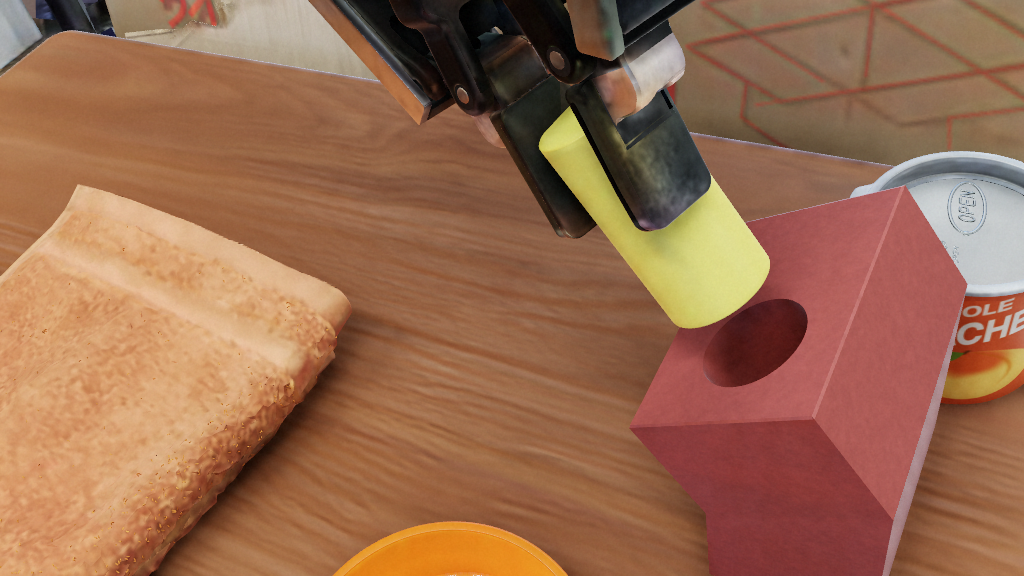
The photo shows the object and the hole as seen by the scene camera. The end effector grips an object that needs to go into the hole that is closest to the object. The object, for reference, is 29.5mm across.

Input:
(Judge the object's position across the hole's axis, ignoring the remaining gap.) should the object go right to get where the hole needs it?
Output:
no

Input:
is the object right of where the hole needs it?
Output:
yes

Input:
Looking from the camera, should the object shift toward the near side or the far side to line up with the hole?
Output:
Near side

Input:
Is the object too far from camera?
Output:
Yes

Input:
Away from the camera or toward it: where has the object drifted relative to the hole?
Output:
Away from it

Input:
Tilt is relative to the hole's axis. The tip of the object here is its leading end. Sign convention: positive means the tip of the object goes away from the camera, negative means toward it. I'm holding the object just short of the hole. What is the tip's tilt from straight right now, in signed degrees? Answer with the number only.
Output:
-3
